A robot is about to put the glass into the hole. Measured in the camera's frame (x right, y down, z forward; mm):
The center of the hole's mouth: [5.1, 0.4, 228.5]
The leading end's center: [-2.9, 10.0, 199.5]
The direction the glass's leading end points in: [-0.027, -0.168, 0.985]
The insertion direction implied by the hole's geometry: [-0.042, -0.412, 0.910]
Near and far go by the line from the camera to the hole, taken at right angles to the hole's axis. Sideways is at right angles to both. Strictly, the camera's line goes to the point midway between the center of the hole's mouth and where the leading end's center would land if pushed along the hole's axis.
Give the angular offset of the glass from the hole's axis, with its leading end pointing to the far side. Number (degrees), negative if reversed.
15
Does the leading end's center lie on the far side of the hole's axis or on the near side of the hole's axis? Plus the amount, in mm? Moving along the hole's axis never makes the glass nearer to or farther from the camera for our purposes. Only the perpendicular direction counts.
Near side, 4 mm
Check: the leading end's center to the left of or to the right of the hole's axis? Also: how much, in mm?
Left, 9 mm
